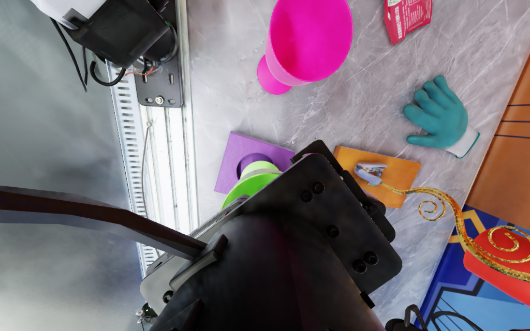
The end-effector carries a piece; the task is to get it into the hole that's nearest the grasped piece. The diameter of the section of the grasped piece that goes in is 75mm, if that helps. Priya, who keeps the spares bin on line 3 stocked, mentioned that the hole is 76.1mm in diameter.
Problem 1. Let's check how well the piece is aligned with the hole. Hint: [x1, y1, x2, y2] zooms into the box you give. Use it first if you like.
[210, 120, 310, 220]
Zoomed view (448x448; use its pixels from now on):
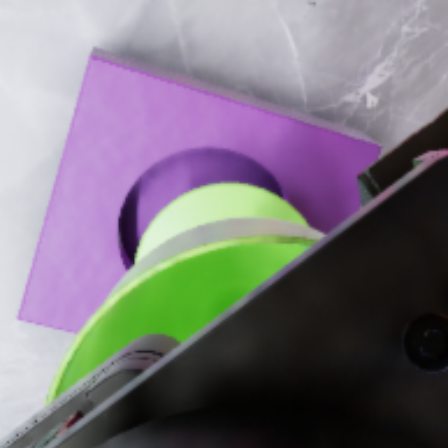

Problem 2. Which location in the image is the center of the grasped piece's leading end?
x=229, y=276

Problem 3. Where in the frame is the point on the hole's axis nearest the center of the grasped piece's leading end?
x=213, y=259

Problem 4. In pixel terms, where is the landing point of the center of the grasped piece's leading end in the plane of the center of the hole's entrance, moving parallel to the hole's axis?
x=220, y=249

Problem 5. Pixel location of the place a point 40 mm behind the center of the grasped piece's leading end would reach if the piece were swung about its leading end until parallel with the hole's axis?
x=242, y=320

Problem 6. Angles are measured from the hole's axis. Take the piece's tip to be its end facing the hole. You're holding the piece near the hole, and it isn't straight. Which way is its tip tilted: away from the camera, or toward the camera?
away

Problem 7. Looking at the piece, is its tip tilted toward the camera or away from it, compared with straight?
away

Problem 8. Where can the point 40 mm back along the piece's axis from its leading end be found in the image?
x=233, y=300

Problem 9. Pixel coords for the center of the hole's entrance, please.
x=206, y=233

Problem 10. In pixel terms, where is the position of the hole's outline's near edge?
x=182, y=150

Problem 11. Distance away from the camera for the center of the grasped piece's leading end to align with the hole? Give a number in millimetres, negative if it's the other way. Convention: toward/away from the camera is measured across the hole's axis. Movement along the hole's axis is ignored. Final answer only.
-8.8

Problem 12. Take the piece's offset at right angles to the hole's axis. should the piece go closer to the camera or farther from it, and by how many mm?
closer to the camera, 8.8 mm

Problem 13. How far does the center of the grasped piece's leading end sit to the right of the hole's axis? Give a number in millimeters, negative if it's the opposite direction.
4.0

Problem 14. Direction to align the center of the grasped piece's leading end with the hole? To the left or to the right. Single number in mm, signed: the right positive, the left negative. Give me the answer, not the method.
-4.0

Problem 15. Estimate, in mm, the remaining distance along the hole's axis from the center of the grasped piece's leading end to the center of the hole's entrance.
Hard to tell from this far: roughly 25 to 59 mm. A closer look would settle it.

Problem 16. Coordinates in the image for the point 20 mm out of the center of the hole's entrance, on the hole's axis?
x=210, y=249
